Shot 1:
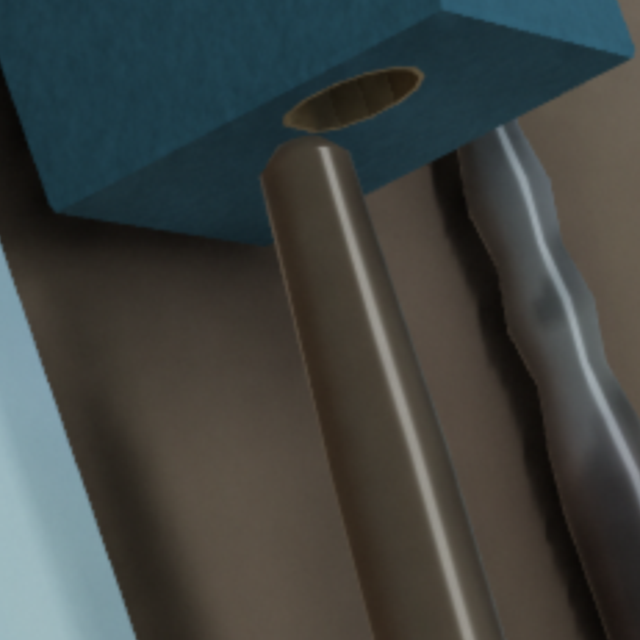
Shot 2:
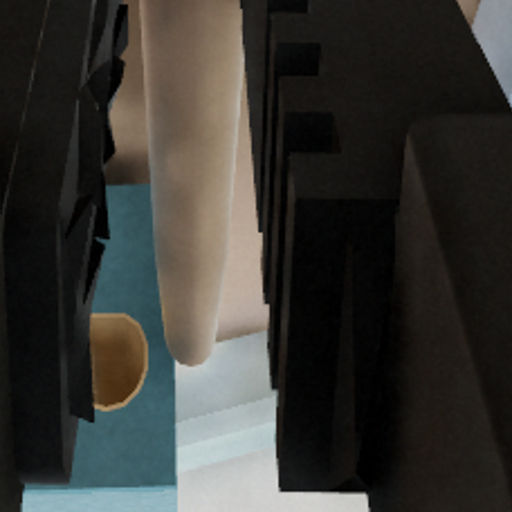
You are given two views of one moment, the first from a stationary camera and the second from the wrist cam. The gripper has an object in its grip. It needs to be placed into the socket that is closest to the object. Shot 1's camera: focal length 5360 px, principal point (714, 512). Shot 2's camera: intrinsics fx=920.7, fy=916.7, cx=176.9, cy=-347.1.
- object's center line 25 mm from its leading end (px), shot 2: (191, 226)
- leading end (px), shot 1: (298, 142)
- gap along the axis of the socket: 4 mm

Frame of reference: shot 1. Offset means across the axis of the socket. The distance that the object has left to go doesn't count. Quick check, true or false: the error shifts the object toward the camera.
True

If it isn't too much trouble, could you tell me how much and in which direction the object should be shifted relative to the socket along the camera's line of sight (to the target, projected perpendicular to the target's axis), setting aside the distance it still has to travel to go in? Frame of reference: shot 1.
9 mm away from the camera
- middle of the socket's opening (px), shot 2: (106, 357)
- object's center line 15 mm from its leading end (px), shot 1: (360, 367)
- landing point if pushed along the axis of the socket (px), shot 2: (189, 354)

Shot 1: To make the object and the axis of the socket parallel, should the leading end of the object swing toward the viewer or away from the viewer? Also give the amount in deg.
2° away

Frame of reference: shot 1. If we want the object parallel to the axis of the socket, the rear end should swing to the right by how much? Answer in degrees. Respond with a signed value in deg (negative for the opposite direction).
4

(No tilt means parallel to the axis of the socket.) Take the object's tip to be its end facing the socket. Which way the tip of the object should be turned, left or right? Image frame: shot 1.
It should be turned to the left.

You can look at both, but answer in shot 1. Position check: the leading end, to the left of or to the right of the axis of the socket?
left
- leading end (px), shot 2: (190, 341)
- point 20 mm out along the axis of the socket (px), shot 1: (457, 383)
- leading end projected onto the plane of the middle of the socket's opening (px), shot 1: (277, 85)
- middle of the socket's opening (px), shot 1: (354, 100)
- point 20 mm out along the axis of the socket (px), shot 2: (97, 289)

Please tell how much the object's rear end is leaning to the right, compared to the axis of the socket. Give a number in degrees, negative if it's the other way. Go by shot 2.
0
